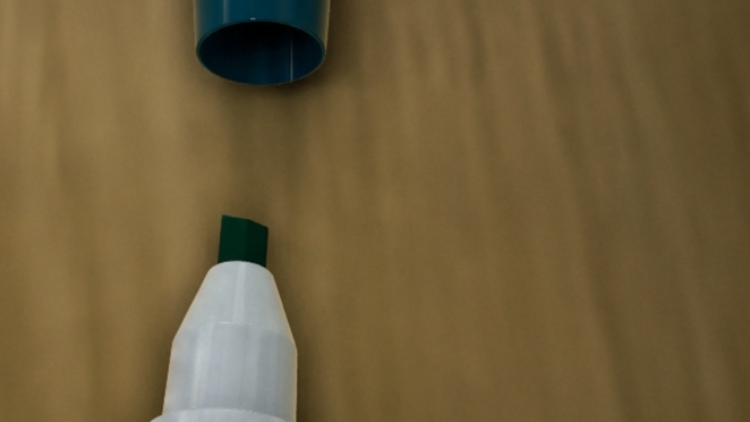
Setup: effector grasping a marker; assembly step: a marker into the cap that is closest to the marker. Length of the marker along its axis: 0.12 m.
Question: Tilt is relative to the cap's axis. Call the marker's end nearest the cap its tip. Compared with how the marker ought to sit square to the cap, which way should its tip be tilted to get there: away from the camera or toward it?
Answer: Toward it

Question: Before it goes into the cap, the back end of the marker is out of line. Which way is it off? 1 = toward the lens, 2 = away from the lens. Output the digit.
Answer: 1

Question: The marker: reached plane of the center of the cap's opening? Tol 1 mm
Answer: no

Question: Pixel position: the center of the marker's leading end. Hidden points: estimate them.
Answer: [240, 213]

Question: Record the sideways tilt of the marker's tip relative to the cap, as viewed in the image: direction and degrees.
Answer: Right, 3.0°

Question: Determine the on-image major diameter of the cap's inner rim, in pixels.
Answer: 122 px

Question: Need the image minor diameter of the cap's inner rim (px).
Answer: 62 px

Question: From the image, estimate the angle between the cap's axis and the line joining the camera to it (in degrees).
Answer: 59.7°

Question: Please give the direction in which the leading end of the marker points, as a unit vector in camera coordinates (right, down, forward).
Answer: [0.07, -0.88, 0.47]

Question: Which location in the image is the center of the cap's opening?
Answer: [260, 54]

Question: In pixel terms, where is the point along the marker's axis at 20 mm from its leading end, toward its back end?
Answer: [225, 395]

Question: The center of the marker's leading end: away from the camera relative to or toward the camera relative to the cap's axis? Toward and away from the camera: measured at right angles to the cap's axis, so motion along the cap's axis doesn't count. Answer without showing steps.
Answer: away

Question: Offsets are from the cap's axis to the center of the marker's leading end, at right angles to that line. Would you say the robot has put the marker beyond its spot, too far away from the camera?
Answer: Yes

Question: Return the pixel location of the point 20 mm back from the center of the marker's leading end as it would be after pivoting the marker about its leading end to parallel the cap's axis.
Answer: [236, 403]

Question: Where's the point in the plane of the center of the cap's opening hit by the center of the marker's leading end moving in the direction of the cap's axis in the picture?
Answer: [244, 58]

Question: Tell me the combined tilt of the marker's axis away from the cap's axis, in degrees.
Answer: 6.9°
